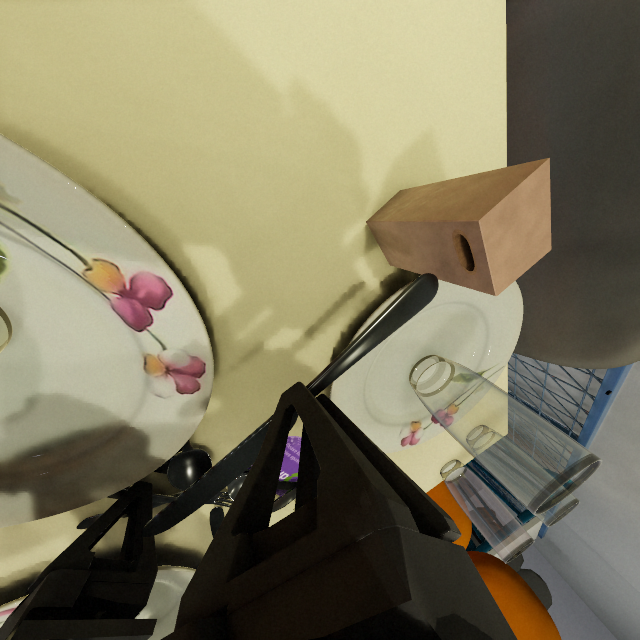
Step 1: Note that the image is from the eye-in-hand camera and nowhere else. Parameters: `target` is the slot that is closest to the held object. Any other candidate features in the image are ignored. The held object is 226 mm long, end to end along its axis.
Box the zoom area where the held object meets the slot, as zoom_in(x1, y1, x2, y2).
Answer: zoom_in(350, 200, 510, 360)
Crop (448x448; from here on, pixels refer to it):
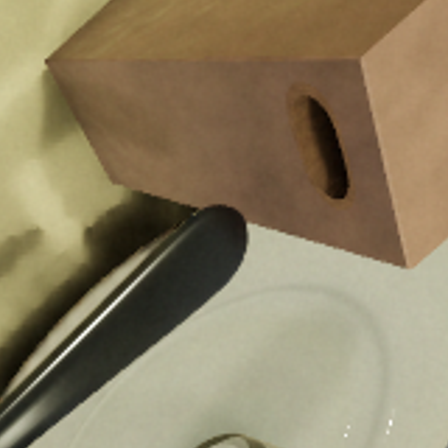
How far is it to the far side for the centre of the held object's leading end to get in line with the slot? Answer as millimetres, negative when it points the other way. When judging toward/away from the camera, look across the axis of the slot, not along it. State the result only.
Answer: -12.9
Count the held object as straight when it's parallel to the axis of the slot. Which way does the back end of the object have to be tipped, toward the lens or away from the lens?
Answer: Away from the lens
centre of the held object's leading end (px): (244, 220)
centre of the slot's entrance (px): (321, 150)
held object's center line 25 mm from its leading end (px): (155, 300)
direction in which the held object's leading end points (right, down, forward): [0.74, -0.67, 0.00]
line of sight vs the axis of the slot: 56.8 deg
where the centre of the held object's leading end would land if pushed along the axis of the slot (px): (290, 178)
